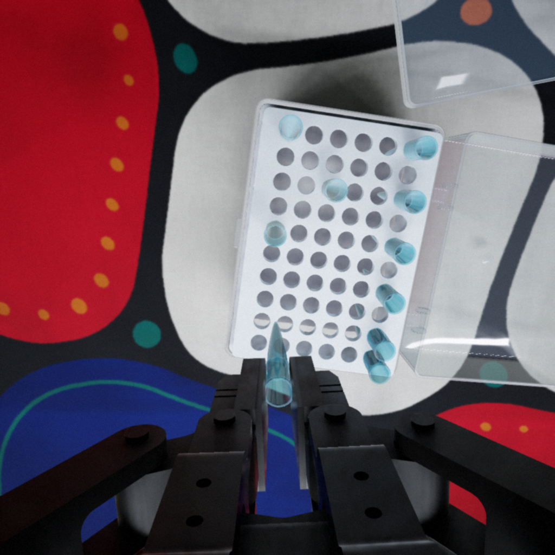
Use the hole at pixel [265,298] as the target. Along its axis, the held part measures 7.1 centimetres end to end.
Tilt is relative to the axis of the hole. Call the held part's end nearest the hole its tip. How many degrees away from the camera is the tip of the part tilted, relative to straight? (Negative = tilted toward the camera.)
2°
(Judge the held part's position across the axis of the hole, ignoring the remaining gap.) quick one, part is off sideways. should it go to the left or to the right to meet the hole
to the left
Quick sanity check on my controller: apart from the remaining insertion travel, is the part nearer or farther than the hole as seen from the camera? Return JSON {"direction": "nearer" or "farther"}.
{"direction": "farther"}
